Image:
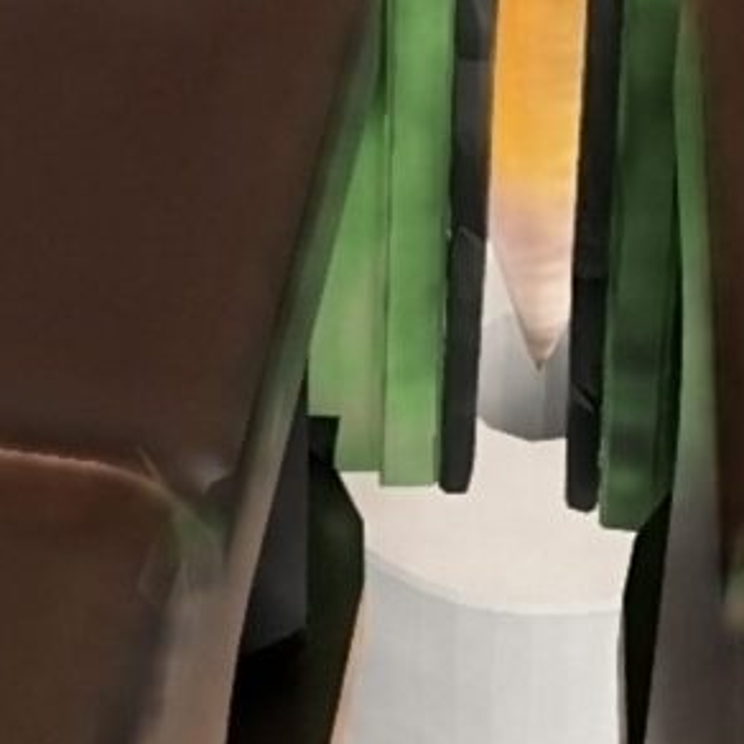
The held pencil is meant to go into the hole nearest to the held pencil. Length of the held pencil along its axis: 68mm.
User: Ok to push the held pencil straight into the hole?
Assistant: No. Shift the held pencil 7.4 mm further from the camera. Then guide it straight in.
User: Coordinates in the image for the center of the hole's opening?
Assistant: x=539, y=374
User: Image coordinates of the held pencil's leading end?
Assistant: x=538, y=371
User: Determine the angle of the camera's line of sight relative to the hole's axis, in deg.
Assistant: 38.0°
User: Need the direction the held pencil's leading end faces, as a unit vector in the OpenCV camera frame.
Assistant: [0.02, 0.73, 0.69]
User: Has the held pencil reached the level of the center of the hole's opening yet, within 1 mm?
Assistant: No
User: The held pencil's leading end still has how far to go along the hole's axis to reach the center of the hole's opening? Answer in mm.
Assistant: 9.6 mm
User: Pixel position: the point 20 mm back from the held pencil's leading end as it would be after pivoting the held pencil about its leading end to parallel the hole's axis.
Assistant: x=549, y=83
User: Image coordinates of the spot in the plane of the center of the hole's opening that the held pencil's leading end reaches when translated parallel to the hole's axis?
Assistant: x=533, y=492
